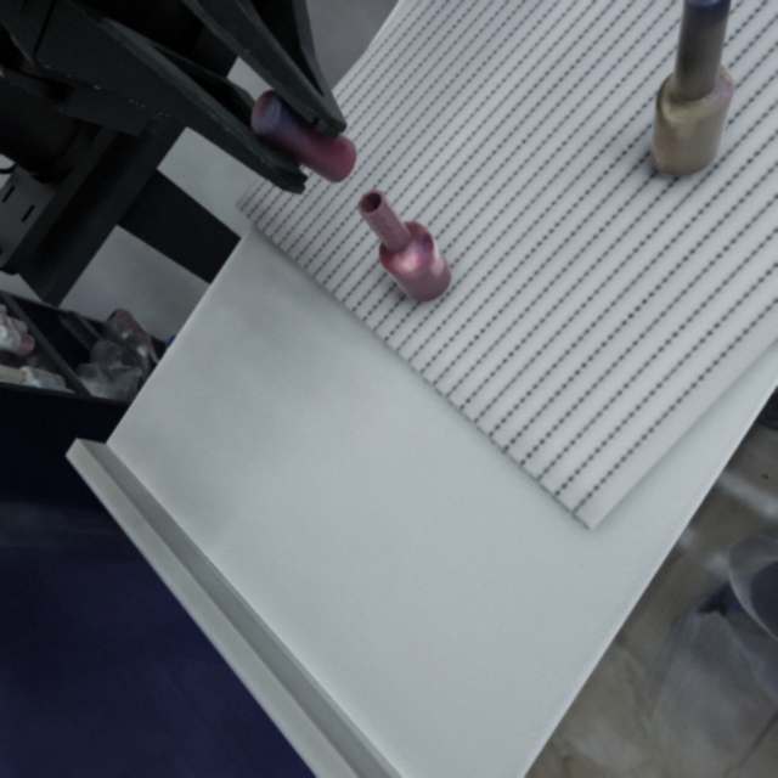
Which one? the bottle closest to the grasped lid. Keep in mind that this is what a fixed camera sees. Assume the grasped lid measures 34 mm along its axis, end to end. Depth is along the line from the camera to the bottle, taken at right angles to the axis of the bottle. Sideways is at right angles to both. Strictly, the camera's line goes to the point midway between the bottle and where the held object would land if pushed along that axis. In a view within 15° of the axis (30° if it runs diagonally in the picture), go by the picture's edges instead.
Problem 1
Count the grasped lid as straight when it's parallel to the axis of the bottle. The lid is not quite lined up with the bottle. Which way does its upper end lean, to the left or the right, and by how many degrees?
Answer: To the left, 17.3°

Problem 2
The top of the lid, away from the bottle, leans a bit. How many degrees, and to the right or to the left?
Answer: 17.3° to the left

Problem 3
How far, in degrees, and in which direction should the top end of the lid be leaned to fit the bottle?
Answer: 17.3° to the right

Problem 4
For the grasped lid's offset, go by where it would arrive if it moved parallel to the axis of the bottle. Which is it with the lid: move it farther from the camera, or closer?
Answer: Move it farther from the camera, 2.6 mm.
